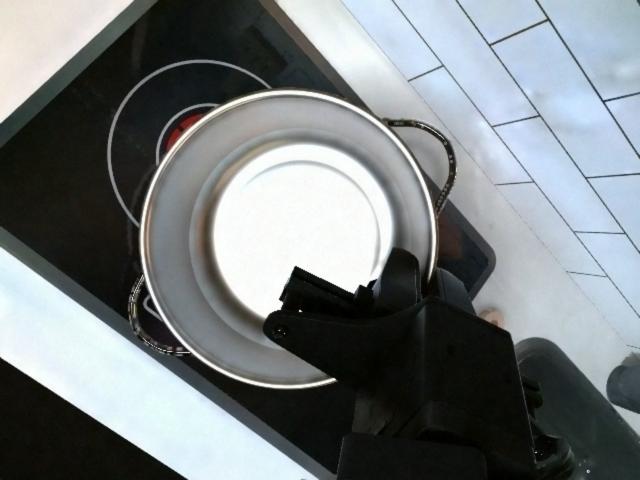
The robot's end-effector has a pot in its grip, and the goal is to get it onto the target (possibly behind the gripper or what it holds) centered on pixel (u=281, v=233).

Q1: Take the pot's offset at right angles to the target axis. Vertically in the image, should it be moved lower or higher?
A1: Higher

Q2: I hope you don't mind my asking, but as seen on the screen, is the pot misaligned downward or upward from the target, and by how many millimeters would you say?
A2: Downward, 1.9 mm

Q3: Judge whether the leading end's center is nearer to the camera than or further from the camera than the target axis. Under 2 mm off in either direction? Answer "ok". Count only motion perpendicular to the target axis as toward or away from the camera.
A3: nearer

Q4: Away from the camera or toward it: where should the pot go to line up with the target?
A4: Away from it

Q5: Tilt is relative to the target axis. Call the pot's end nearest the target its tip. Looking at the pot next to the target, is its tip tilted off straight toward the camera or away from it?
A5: Its tip is tilted off away from the camera.

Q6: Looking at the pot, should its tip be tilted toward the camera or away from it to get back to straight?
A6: toward
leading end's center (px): [300, 239]
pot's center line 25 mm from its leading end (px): [293, 239]
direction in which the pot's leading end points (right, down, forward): [0.08, 0.01, 1.00]
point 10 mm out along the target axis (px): [286, 234]
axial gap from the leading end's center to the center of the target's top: 40.9 mm
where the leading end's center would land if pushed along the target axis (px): [274, 236]
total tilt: 28 degrees
